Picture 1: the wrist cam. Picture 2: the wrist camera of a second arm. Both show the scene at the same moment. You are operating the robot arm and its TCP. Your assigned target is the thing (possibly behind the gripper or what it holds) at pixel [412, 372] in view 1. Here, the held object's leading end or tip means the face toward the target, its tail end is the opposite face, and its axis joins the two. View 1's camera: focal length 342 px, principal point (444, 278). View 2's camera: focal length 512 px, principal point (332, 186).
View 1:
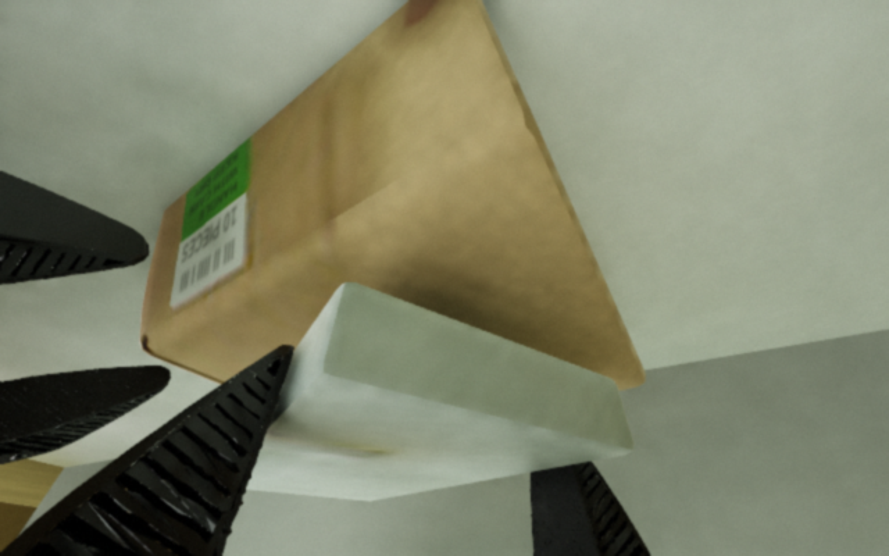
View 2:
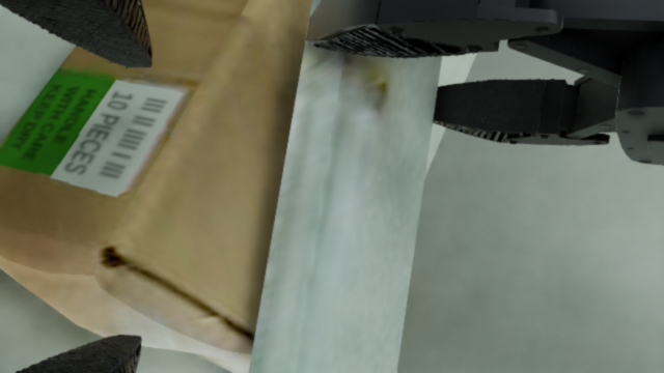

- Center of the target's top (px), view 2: (322, 180)
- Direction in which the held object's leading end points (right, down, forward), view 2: [-0.82, -0.08, 0.56]
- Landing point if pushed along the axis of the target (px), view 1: (376, 370)
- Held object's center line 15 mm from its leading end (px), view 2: (368, 192)
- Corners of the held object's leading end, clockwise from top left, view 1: (345, 274), (616, 377), (376, 462), (230, 440)

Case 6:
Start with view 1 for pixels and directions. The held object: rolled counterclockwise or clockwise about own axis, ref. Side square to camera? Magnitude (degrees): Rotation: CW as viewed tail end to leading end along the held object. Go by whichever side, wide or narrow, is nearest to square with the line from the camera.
21 degrees clockwise
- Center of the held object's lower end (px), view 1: (369, 418)
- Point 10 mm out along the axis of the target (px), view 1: (411, 392)

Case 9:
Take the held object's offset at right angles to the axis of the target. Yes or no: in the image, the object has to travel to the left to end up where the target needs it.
No

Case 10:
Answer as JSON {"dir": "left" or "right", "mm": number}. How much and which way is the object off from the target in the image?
{"dir": "left", "mm": 17}
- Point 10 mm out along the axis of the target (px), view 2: (338, 179)

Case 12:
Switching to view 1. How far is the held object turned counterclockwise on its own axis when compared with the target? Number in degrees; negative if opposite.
24

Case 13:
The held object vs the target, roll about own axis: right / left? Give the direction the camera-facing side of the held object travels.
Left
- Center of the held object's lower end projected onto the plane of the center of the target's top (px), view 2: (302, 190)

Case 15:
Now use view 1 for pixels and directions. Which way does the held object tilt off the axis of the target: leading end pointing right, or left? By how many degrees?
1 degree right

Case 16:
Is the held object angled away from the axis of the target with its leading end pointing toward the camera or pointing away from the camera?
Toward
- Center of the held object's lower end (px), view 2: (340, 189)
